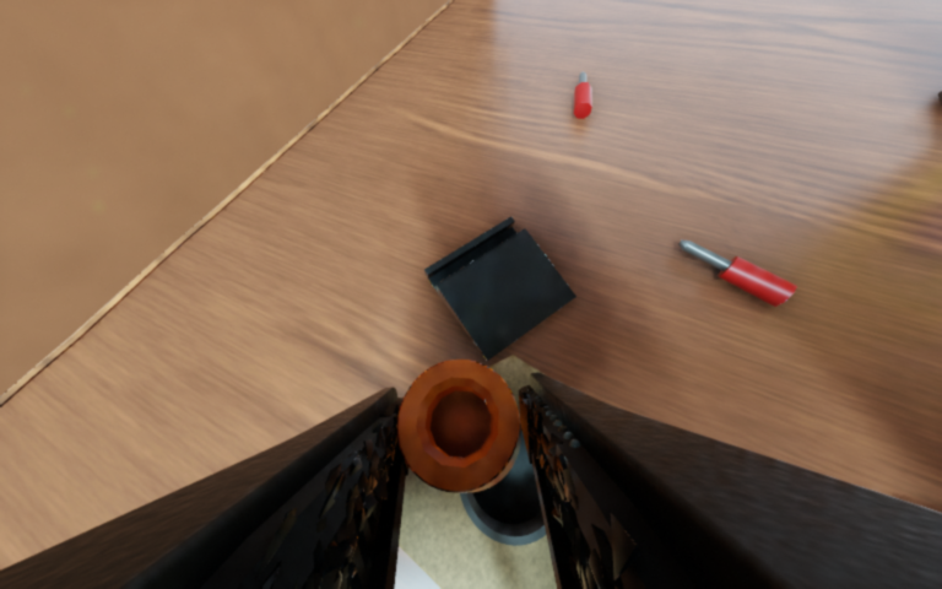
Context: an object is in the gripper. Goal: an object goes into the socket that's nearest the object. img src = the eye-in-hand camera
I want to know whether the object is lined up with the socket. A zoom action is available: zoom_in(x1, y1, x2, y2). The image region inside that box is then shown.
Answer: zoom_in(380, 309, 660, 589)
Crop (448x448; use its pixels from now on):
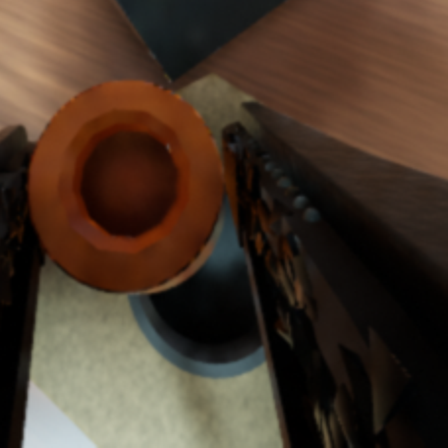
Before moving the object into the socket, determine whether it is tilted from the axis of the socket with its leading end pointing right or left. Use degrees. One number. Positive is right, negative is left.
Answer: -1
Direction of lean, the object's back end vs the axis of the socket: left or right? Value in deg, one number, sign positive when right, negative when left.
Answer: 1
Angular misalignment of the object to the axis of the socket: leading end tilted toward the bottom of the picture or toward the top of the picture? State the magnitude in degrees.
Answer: down, 1°
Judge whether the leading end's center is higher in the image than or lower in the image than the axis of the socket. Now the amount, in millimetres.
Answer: higher, 13 mm
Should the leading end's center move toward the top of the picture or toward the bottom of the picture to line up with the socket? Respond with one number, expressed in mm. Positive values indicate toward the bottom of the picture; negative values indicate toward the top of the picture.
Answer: 13
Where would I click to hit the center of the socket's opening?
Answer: (210, 268)
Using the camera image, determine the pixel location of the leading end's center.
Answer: (141, 193)
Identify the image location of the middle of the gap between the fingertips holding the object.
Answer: (135, 146)
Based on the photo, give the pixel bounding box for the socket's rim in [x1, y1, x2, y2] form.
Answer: [134, 185, 287, 364]
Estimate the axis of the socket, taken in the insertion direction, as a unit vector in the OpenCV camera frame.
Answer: [0.08, 0.46, 0.88]
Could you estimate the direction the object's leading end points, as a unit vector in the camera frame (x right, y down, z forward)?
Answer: [0.07, 0.48, 0.88]
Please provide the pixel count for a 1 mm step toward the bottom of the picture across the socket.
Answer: 5.8
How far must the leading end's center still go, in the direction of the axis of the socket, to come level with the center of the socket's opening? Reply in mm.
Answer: Unclear from nearly end-on: probably 14 to 26 mm. A look from the side would settle it.
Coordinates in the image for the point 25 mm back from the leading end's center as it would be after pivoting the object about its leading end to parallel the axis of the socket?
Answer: (124, 181)
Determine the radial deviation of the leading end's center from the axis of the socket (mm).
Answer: 18 mm
